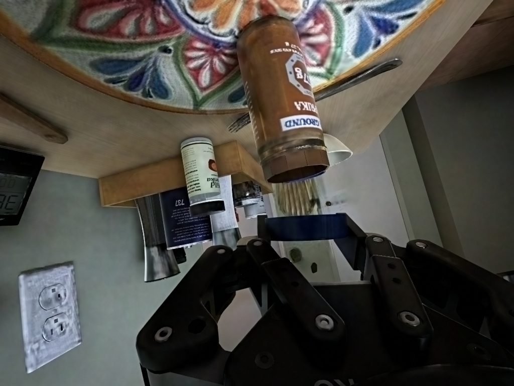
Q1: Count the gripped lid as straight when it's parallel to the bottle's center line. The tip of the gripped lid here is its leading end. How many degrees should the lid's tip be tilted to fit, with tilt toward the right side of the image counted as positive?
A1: -9°
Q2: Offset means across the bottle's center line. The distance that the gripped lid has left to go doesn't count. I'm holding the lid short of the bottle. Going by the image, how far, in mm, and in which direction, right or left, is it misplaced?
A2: 1 mm, left
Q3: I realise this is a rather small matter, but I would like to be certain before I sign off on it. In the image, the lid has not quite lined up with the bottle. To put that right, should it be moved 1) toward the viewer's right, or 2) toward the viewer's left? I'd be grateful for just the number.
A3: 1
